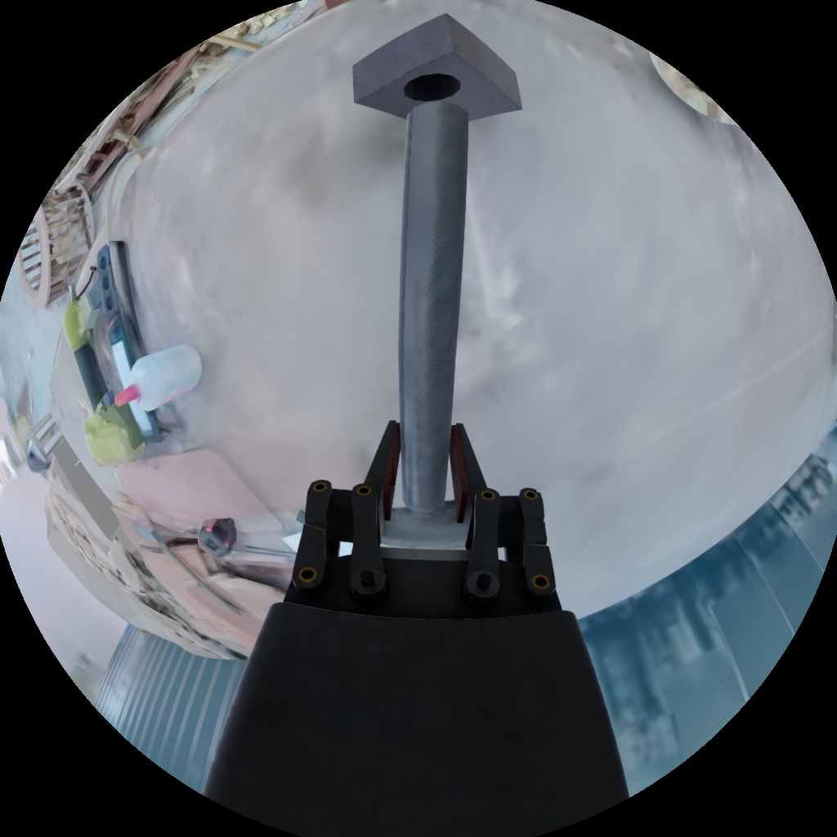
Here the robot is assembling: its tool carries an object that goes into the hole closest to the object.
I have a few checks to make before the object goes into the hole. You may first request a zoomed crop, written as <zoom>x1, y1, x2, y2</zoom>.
<zoom>260, 0, 600, 340</zoom>
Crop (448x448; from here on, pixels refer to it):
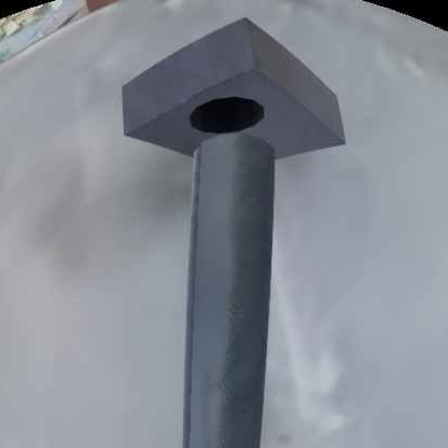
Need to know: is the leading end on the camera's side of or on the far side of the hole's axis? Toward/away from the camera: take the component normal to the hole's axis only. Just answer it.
camera's side
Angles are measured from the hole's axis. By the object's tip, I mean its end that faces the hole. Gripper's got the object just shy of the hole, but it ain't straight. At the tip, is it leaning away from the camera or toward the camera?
Away
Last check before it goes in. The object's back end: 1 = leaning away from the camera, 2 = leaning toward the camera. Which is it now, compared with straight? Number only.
2
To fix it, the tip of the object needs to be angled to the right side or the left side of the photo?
It needs to be angled to the left side.
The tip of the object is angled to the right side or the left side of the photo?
It is angled to the right side.
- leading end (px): [234, 153]
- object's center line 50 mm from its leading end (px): [231, 243]
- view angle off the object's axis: 56°
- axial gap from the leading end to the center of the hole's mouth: 37.3 mm
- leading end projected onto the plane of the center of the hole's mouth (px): [227, 97]
